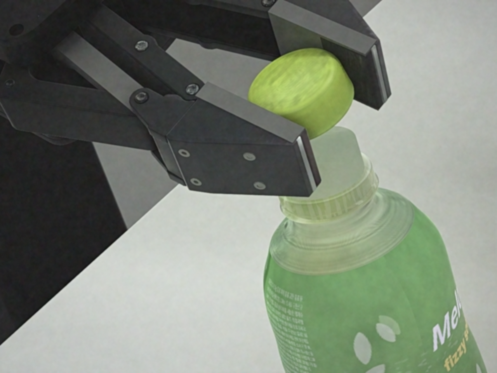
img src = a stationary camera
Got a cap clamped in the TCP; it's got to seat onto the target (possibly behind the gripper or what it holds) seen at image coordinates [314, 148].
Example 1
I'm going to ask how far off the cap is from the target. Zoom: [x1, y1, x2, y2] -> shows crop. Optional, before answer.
[190, 40, 400, 250]
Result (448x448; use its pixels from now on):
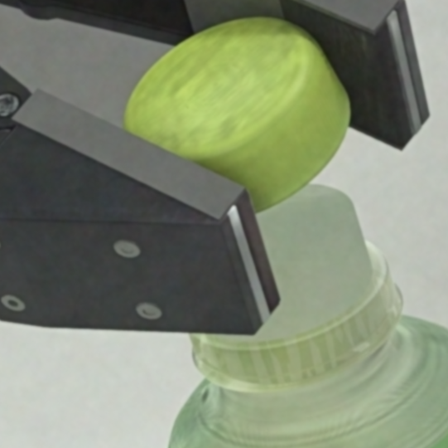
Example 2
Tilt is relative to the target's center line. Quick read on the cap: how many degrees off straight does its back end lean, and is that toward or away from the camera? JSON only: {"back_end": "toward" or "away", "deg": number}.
{"back_end": "toward", "deg": 9}
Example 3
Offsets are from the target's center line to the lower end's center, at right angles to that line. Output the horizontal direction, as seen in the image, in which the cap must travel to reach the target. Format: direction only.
left
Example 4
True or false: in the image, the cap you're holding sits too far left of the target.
False
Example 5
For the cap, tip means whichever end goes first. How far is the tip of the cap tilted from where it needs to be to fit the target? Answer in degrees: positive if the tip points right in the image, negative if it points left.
+9°
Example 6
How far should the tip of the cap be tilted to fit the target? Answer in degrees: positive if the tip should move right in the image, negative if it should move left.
-9°
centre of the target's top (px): (266, 232)
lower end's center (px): (249, 145)
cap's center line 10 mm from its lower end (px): (220, 94)
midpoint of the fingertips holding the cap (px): (325, 168)
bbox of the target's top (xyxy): [179, 183, 355, 283]
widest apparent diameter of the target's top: 182 px
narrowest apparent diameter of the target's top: 87 px
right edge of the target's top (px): (354, 204)
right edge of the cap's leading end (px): (348, 97)
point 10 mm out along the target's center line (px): (247, 173)
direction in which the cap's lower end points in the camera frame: [0.42, 0.67, 0.61]
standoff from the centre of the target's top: 13.7 mm
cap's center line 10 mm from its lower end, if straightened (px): (229, 83)
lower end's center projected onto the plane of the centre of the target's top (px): (275, 226)
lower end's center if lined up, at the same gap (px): (240, 150)
